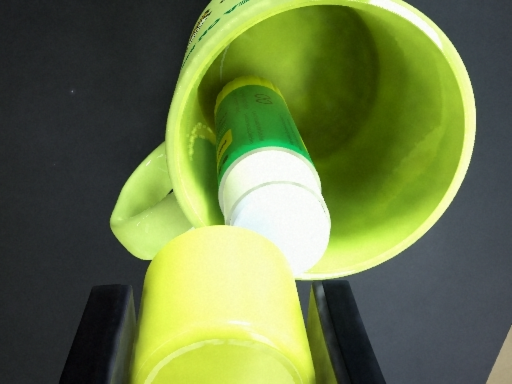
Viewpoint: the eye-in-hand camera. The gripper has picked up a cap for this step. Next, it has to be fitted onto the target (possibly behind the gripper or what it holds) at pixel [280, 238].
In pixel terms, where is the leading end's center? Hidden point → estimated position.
(219, 290)
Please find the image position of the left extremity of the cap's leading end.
(145, 300)
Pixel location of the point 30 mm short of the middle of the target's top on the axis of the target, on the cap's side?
(297, 314)
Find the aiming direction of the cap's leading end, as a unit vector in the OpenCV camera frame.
[-0.07, -0.44, 0.90]
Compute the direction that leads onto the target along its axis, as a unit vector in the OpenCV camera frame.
[-0.07, -0.42, 0.90]
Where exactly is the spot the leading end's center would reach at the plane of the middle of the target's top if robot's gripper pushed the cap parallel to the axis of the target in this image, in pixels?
(218, 232)
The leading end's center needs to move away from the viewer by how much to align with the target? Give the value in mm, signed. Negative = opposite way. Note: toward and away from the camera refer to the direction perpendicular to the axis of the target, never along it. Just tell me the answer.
+4.1
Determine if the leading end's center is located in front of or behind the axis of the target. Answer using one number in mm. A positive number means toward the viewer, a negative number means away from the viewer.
+4.1
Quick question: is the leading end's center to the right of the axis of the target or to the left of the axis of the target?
Left
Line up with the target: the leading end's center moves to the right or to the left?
Right
